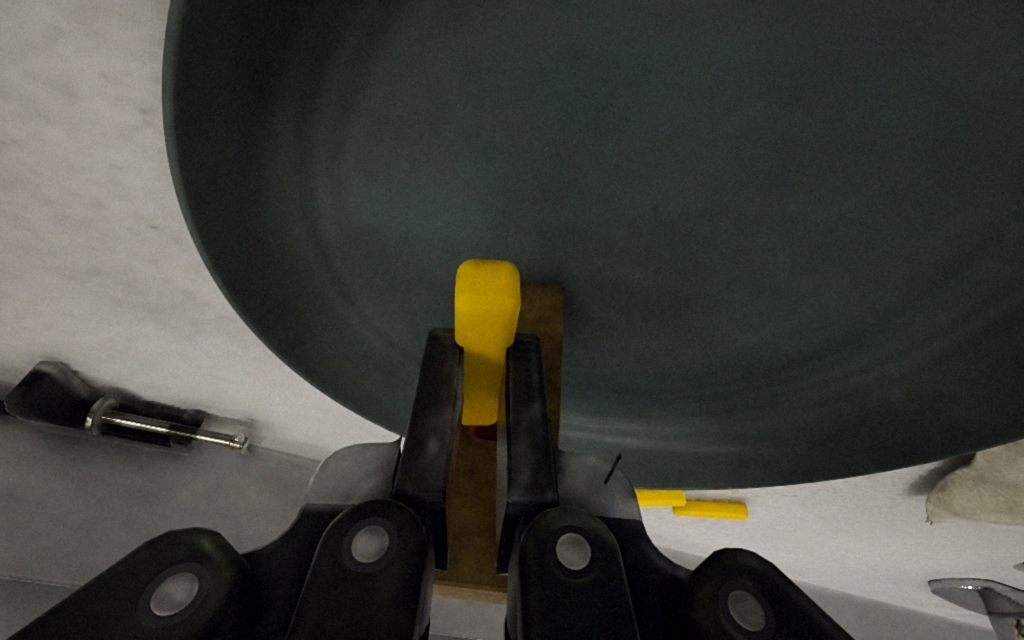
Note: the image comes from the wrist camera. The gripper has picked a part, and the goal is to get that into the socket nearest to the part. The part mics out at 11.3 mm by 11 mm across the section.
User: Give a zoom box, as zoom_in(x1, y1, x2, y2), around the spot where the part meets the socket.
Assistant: zoom_in(370, 330, 580, 540)
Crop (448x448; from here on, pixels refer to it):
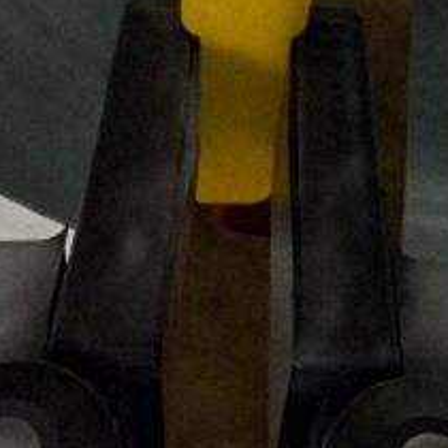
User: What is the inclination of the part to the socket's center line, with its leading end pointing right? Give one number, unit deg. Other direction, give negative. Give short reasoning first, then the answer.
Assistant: Leading end at [228, 166]
30 mm back along its center line: [240, 40]
If it were straight, that would be at [238, 34]
The difference has a component of 2.5 px right
At about 10.43 px/mm, that's 2.5 / 10.43 = 0.2 mm
Its rear end leans asin(0.2 / 30) = 0° that way
Answer: 0
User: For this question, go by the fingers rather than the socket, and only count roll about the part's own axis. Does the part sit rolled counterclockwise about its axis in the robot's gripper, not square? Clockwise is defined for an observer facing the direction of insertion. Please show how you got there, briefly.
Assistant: Across its leading end, its midline runs from [185, 165] to [270, 167]
Square in the fingers, that would run from [186, 163] to [270, 168]
So it's rolled about 3° counterclockwise
Answer: Yes
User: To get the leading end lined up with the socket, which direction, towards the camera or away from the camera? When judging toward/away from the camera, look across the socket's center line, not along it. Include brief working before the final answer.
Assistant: Leading end at [228, 166], socket at [263, 191]
Gap along the axis ≈ 10.7 mm
Pushed straight in, it lands at [225, 201]
Its miss has a component of 14.0 px towards the camera
Scale that way ≈ 7.24 px/mm
Offset = 14.0 / 7.24 = 1.9 mm
Answer: Away
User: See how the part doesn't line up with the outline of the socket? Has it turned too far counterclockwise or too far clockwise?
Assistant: counterclockwise
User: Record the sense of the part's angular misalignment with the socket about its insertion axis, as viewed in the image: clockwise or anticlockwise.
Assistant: anticlockwise
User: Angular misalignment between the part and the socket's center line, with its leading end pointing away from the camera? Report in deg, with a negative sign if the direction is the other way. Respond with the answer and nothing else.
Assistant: +1
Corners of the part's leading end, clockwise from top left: [187, 126], [270, 127], [270, 208], [184, 207]
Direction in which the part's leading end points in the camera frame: [-0.10, 0.56, 0.82]
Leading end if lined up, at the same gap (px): [268, 156]
